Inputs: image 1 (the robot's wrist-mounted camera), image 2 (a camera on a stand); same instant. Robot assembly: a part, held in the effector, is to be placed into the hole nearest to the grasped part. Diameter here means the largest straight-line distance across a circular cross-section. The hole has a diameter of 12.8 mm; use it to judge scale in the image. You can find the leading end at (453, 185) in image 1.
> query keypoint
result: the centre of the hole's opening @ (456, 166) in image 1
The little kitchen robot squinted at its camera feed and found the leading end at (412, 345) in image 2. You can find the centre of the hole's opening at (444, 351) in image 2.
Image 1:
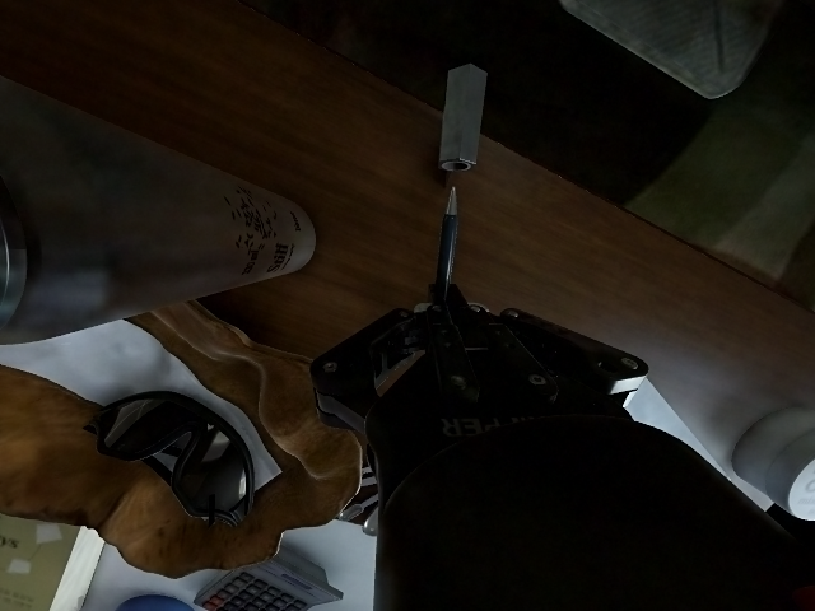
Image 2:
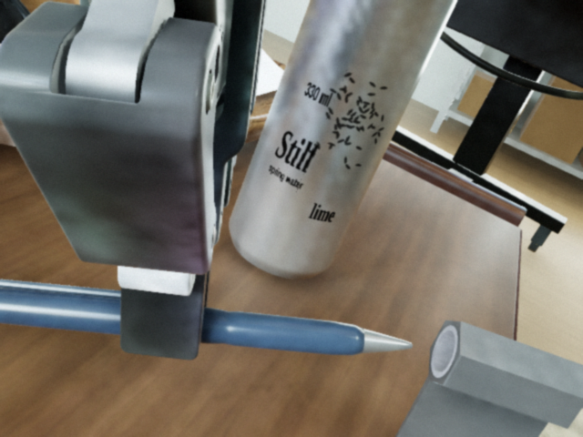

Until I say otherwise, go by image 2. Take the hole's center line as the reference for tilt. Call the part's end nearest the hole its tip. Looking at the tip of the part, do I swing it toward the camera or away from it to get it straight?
Away

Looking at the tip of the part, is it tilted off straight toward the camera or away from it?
Toward

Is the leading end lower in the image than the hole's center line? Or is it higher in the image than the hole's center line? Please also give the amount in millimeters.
Lower, 1.6 mm

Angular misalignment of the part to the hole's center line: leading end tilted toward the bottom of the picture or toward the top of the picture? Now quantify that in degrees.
Up, 14°
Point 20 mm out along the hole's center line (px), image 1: (451, 205)
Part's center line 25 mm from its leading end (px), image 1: (448, 231)
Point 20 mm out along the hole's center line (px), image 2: (381, 329)
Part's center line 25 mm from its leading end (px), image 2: (328, 337)
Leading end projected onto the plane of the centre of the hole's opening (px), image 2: (441, 356)
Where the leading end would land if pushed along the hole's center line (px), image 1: (455, 167)

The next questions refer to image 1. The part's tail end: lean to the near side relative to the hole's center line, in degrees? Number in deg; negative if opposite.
-14

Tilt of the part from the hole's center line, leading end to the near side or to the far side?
Near side
